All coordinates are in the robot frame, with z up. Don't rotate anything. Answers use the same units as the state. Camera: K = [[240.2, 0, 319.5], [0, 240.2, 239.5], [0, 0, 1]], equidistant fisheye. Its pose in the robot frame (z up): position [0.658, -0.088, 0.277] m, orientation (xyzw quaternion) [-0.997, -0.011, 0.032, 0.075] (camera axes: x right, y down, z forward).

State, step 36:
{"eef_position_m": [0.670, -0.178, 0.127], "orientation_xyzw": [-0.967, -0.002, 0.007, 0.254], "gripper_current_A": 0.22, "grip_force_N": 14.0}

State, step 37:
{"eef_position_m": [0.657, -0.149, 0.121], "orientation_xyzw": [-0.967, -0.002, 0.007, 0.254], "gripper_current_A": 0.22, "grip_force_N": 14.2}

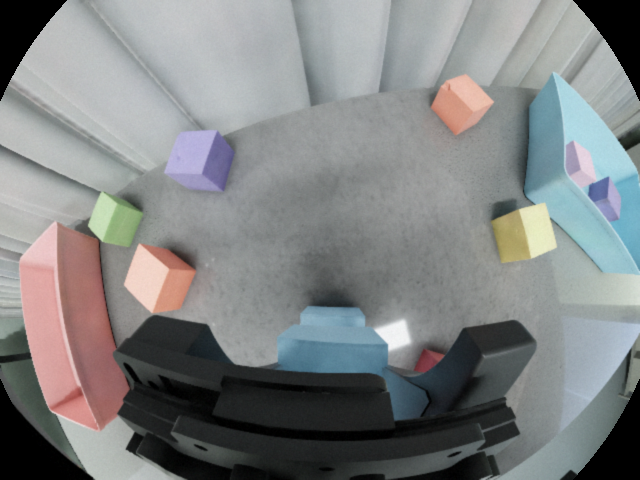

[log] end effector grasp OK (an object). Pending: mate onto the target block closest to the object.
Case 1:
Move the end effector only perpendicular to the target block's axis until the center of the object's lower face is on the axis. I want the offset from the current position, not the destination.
[0.000, 0.001, 0.000]
